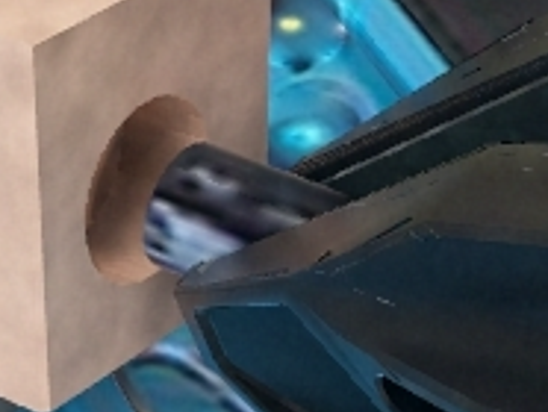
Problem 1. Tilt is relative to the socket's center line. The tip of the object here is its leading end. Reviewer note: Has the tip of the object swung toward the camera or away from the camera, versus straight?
The tip has swung 4° toward the camera.
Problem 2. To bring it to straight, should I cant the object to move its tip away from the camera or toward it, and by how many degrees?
Tip away from the camera, 4°
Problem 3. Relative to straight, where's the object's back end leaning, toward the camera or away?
It's leaning away from the camera.
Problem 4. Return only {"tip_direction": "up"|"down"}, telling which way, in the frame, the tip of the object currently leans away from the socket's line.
{"tip_direction": "up"}
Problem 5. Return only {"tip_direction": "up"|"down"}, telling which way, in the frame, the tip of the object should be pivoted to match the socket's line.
{"tip_direction": "down"}
